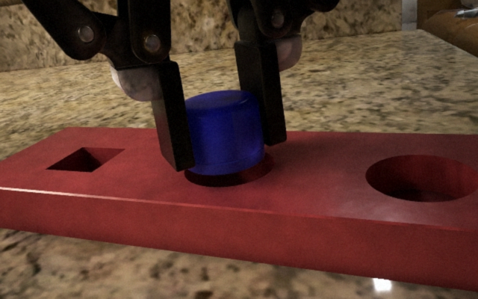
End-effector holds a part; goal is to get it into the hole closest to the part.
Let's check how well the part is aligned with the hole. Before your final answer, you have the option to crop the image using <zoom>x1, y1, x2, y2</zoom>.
<zoom>140, 70, 310, 240</zoom>
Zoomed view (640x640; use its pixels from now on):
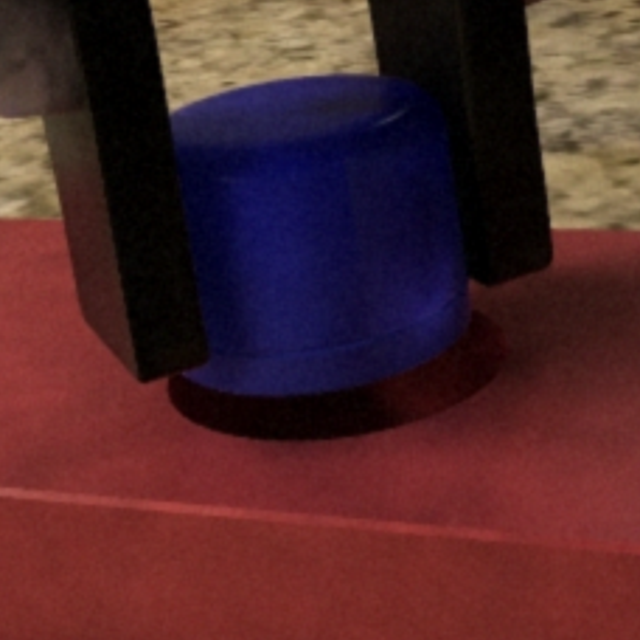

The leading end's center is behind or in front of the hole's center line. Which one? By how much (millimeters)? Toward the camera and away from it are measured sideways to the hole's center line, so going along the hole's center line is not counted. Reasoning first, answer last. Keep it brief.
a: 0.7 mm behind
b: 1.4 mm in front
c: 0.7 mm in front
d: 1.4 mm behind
Leading end at [321, 330], hole at [337, 361]
Gap along the axis ≈ 3.0 mm
Pushed straight in, it lands at [325, 357]
Its miss has a component of 5.5 px away from the viewer
Scale that way ≈ 3.96 px/mm
Offset = 5.5 / 3.96 = 1.4 mm
Answer: d

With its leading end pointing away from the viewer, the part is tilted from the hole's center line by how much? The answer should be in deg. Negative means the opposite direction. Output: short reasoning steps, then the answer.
Leading end at [321, 330]
20 mm back along its center line: [291, 141]
If it were straight, that would be at [295, 141]
The difference has a component of 0.3 px away from the viewer
At about 2.91 px/mm, that's 0.3 / 2.91 = 0.1 mm
Its tail end leans asin(0.1 / 20) = 0° that way
Answer: 0

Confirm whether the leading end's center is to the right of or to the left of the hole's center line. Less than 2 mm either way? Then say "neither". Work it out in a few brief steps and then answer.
Leading end at [321, 330], hole at [337, 361]
Gap along the axis ≈ 3.0 mm
Pushed straight in, it lands at [325, 357]
Its miss has a component of 11.4 px to the left
Scale that way ≈ 9.85 px/mm
Offset = 11.4 / 9.85 = 1.2 mm
Answer: neither

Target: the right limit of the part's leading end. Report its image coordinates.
[471, 307]

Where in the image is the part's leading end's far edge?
[314, 277]

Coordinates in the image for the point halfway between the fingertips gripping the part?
[317, 296]

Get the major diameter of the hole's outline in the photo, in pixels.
344

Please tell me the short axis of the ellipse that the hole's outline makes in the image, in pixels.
139

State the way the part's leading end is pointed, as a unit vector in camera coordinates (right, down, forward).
[0.13, 0.92, 0.37]
